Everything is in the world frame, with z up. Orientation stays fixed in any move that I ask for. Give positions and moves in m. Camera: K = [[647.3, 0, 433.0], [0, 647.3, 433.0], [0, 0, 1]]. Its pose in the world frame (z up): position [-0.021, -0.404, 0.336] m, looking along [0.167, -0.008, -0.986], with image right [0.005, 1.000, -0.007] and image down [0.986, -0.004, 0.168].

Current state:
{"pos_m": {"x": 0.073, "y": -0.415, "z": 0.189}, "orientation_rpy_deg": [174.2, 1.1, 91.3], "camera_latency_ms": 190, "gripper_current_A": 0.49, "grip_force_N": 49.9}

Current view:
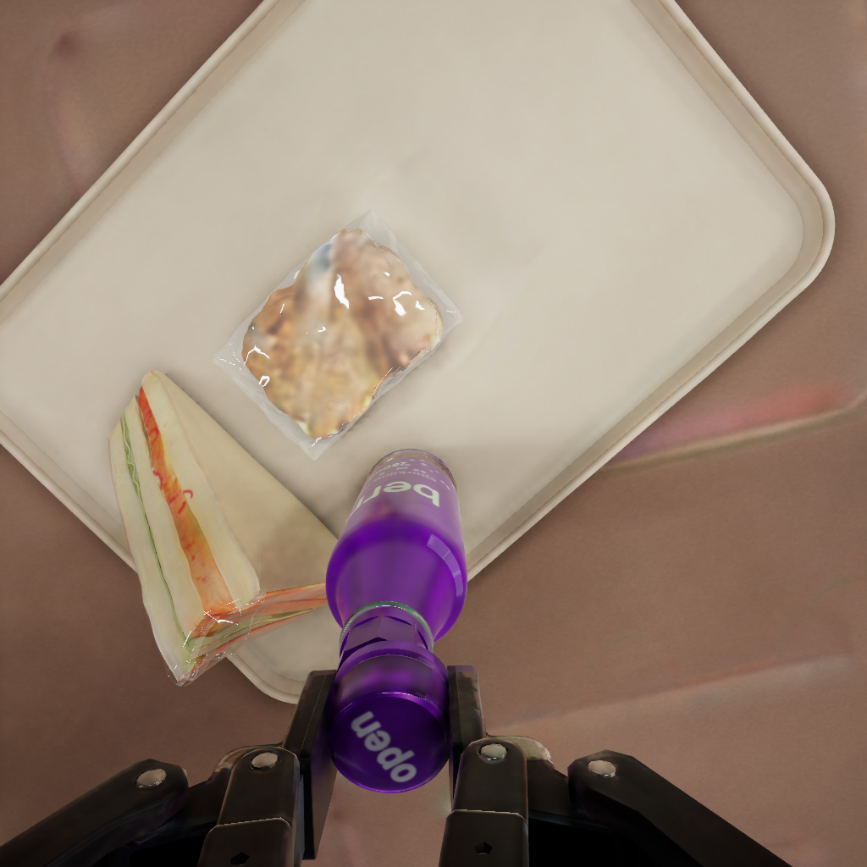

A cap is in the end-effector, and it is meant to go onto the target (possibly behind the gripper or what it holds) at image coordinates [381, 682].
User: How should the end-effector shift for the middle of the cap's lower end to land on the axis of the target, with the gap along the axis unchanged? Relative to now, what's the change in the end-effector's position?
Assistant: {"x": 0.000, "y": -0.003, "z": 0.000}

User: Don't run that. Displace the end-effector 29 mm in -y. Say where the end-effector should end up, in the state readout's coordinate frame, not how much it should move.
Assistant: {"x": 0.073, "y": -0.444, "z": 0.189}
